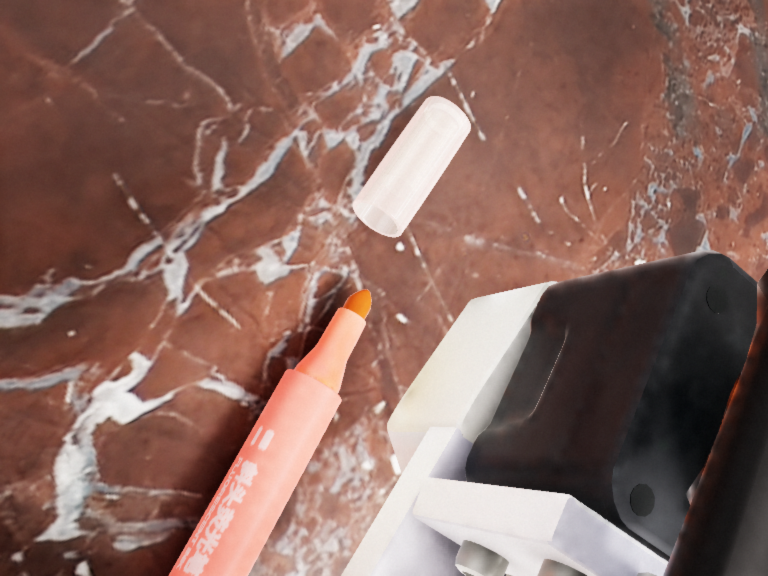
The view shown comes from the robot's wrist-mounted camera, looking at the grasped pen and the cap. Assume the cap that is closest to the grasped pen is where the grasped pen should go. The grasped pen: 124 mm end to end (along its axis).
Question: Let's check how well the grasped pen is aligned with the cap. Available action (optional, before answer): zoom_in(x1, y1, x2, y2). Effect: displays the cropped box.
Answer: zoom_in(280, 170, 530, 420)
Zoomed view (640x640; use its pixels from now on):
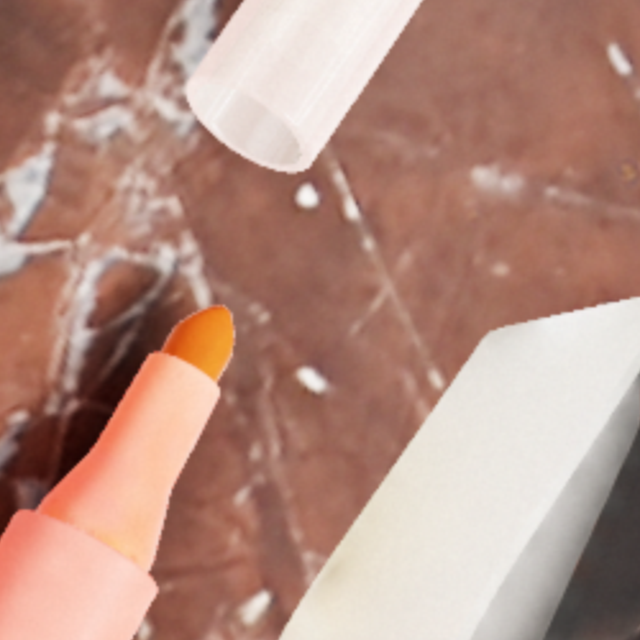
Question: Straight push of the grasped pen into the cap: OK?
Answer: Not yet. Tilt the grasped pen's tail end 4 deg left, pivoting on its leading end. Shift the grasped pen 7.7 mm left and 1.8 mm towards the camera. Then push it straight in.
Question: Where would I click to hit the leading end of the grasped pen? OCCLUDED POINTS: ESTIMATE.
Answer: (219, 311)
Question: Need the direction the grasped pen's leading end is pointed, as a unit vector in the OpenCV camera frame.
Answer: [0.45, -0.83, 0.33]
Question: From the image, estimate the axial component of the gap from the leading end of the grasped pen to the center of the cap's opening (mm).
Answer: 16.8 mm
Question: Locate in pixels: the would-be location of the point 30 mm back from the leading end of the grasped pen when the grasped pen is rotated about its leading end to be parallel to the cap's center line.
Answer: (47, 573)
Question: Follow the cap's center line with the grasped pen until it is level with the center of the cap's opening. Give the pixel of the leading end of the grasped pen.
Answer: (309, 175)
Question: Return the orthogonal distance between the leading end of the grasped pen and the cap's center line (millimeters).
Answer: 7.9 mm
